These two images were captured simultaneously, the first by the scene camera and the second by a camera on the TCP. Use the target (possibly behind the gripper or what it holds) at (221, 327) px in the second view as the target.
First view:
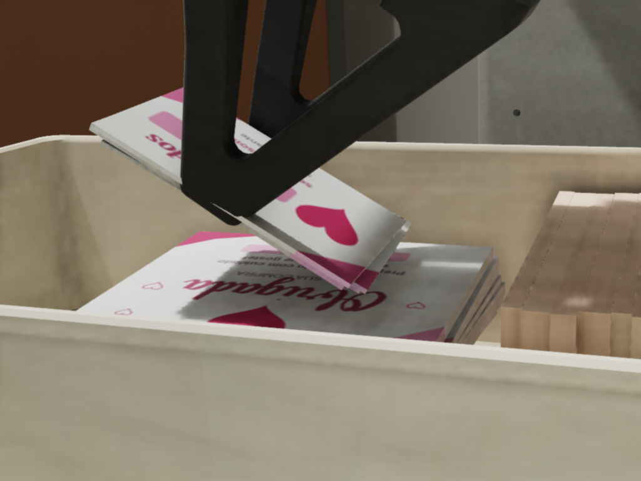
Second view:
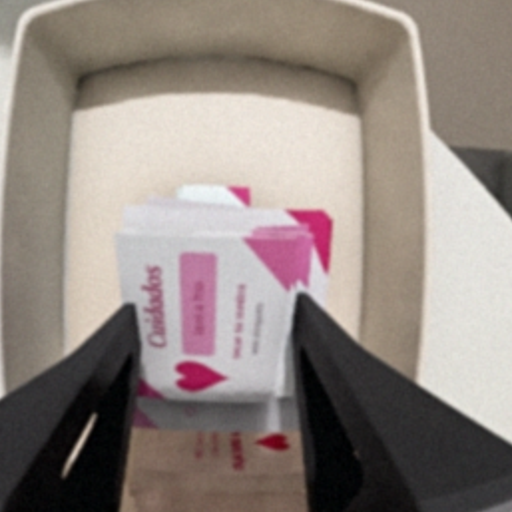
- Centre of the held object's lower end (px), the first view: (265, 188)
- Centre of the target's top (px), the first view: (292, 280)
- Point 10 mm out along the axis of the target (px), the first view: (290, 239)
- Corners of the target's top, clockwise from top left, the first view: (58, 321), (199, 229), (494, 245), (429, 354)
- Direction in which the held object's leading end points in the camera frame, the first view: [-0.43, 0.80, 0.43]
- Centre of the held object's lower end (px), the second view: (226, 326)
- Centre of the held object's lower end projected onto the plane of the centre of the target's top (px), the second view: (224, 311)
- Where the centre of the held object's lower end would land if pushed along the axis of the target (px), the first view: (271, 277)

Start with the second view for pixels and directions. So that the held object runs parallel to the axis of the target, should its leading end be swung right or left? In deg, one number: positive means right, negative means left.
-2

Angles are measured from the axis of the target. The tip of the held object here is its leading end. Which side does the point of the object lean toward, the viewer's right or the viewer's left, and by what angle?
The viewer's right, 2°

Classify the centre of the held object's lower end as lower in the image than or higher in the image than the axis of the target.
Higher

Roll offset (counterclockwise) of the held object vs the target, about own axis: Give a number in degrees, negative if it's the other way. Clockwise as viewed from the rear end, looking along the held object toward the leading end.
0

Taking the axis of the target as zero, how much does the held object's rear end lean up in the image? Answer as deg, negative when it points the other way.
-30

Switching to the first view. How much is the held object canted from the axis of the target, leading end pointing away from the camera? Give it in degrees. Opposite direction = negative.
+13

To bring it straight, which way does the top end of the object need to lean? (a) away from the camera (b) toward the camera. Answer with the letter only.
a
